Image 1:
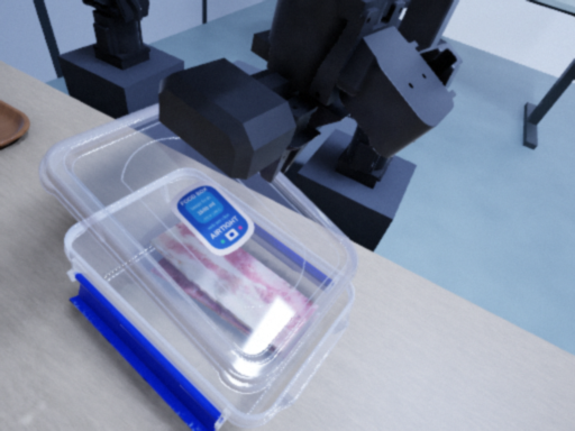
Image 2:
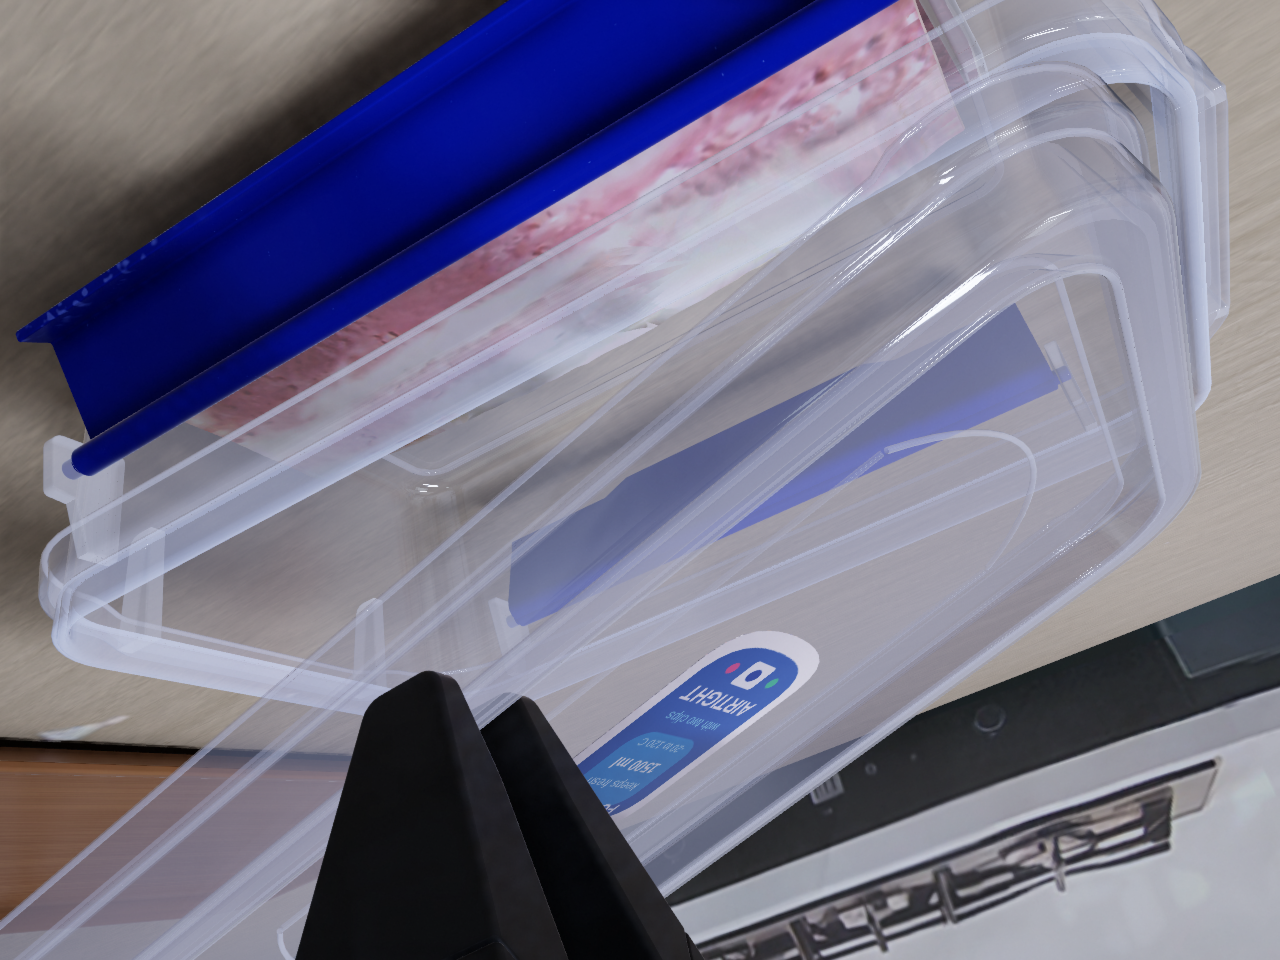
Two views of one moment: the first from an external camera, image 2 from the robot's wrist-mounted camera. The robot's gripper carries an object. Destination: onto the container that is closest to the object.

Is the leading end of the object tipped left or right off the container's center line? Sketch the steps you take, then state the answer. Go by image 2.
Leading end at [637, 682]
10 mm back along its center line: [664, 730]
If it were straight, that would be at [651, 737]
The difference has a component of 14.7 px right
At about 5.86 px/mm, that's 14.7 / 5.86 = 2.5 mm
Its rear end leans asin(2.5 / 10) = 14° that way, so its leading end points left
Answer: left
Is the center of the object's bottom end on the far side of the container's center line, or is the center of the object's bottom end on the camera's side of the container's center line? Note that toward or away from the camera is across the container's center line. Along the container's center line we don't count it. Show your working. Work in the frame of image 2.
Image 2: leading end at [637, 682], container at [672, 522]
Image 1: leading end at [215, 221], container at [213, 262]
Let g be the gap along the axis, d the offset away from image 2's camera, and s the offset to the right in image 2
s ≈ -14.0 mm
In image 2 it looks 25.1 mm out along the axis: 0.92 g + 0.4 d + 0.01 s = 25.1
In image 1 it looks -0.1 mm across the axis (right is positive): -0.91 d + 0.41 s = -0.1
Solving: g = 30.1 mm, d = -6.2 mm
Answer: camera's side
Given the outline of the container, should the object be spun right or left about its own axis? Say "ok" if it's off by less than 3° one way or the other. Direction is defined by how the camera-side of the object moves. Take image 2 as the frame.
ok
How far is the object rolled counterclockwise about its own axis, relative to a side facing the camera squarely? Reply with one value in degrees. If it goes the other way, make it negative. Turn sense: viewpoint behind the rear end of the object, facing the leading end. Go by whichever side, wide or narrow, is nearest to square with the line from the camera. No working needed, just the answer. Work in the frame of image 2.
19
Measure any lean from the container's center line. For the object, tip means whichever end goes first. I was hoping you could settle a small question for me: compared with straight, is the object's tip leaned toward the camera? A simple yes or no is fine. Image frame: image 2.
No
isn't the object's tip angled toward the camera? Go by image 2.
no
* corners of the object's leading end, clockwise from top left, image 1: [22, 166], [193, 97], [363, 264], [249, 413]
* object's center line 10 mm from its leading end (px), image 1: [218, 215]
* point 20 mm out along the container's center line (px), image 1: [214, 246]
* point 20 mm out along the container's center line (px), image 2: [700, 617]
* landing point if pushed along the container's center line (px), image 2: [598, 529]
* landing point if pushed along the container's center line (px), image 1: [214, 246]
